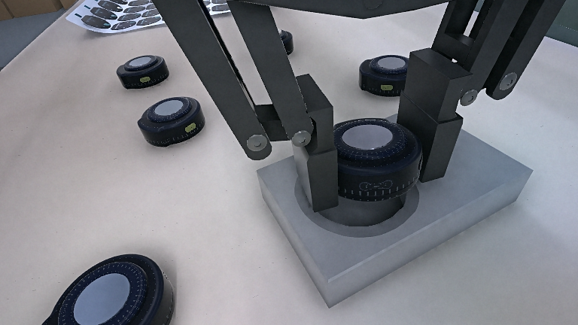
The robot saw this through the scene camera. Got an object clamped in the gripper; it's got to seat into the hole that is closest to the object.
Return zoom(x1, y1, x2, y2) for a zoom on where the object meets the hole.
zoom(200, 60, 450, 310)
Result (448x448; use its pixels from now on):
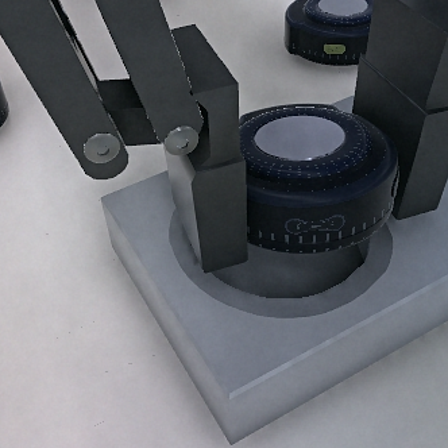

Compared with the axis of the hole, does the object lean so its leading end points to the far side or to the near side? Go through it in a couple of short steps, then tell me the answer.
If it were straight, the object would be seen about 47° from end-on
It's seen about 55° from end-on
Its top leans 55 - 47 = 8° to the far side, so its leading end points to the near side
So: Near side

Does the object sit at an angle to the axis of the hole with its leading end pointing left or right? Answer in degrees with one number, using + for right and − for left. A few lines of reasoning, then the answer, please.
Leading end at [298, 195]
10 mm back along its center line: [298, 144]
If it were straight, that would be at [302, 149]
The difference has a component of 4.9 px left
At about 6.42 px/mm, that's 4.9 / 6.42 = 0.8 mm
Its top leans asin(0.8 / 10) = 5° that way, so its leading end points right
So: 5

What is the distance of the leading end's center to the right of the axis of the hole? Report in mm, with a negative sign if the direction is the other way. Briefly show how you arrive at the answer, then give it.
Leading end at [298, 195], hole at [275, 223]
Gap along the axis ≈ 4.9 mm
Pushed straight in, it lands at [297, 215]
Its miss has a component of 21.0 px right
Scale that way ≈ 5.82 px/mm
Offset = 21.0 / 5.82 = 3.6 mm
So: 3.6

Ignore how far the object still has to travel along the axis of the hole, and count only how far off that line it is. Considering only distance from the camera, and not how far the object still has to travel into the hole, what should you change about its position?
Move it closer to the camera

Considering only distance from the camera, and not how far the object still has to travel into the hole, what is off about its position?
It is too far from the camera
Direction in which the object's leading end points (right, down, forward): [0.15, 0.83, 0.54]
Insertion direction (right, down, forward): [0.10, 0.74, 0.66]
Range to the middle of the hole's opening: 10.0 cm
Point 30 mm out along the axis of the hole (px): [283, 73]
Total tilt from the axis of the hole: 9°
